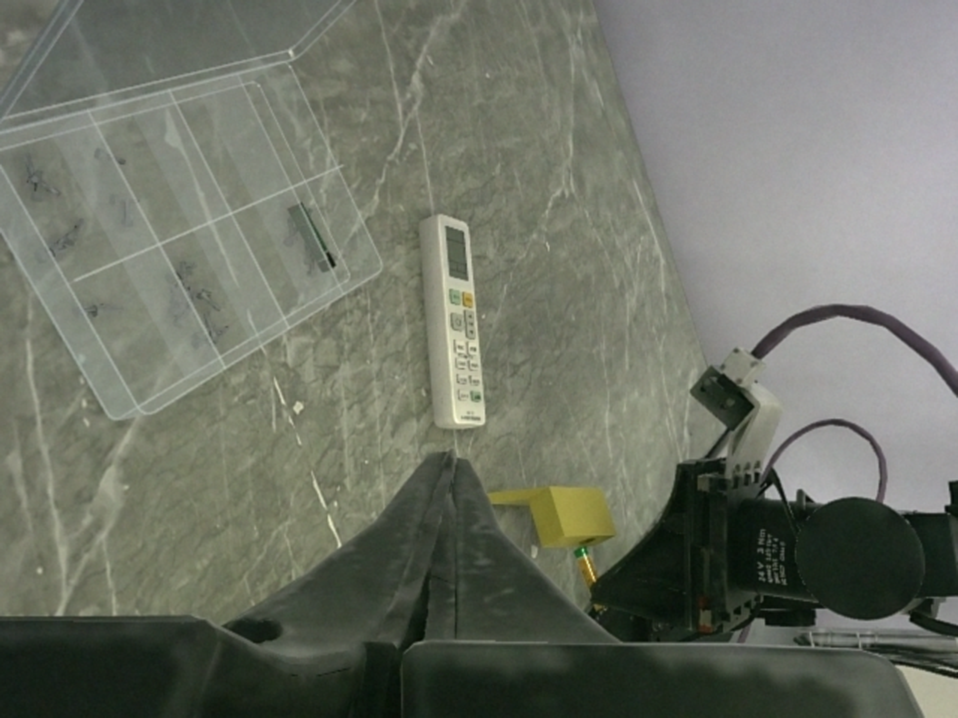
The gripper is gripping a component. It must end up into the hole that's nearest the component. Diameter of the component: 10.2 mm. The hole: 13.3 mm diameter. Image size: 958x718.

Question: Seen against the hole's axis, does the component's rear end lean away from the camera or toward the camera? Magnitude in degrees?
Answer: away, 7°

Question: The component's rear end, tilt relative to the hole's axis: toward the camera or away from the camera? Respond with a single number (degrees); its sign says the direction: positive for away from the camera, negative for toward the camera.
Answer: 7

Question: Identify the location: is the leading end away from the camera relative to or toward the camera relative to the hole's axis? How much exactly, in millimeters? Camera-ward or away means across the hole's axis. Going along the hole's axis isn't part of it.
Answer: Hard to tell from this view: somewhere between 3.0 mm toward and 16.0 mm away. A closer look or another angle would help.

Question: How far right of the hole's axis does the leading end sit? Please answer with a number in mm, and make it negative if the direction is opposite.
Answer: -6.3

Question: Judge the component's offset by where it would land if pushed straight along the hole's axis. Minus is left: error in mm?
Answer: -6.3 mm

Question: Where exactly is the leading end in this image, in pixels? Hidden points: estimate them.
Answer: (579, 547)

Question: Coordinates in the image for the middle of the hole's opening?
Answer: (586, 541)

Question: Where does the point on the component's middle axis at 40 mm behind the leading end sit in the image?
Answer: (601, 603)

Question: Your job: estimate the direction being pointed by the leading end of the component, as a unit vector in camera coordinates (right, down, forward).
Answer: [-0.34, -0.88, 0.32]

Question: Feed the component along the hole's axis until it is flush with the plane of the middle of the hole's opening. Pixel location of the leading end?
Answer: (578, 543)

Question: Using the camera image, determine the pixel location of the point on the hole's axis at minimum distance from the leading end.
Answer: (587, 544)

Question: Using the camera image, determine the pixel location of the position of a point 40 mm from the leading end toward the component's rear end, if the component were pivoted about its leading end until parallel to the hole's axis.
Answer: (597, 604)
